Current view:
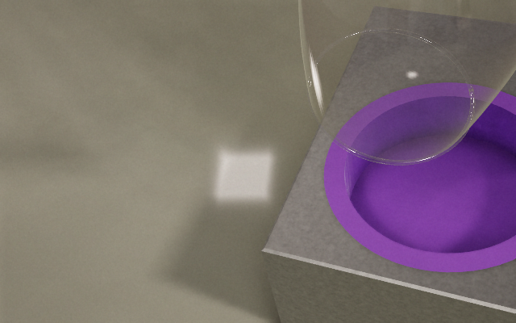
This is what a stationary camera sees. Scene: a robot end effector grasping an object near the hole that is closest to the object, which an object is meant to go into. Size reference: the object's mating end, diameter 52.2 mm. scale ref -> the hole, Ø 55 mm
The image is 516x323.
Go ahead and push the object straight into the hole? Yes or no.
No. Swing the object's rear end 12° left and 8° to the far side, pivoting on its lower end. Shift the object 14.5 mm right and 19.8 mm to the near side. Then push it straight in.
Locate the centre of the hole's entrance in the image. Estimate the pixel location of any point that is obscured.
(445, 168)
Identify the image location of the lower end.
(390, 94)
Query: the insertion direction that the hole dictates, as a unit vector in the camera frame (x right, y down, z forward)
[0.16, 0.65, 0.75]
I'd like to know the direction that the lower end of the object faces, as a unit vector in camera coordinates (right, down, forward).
[-0.03, 0.53, 0.85]
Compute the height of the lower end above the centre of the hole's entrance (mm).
9.4 mm
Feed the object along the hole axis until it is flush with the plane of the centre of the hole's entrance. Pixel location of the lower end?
(391, 117)
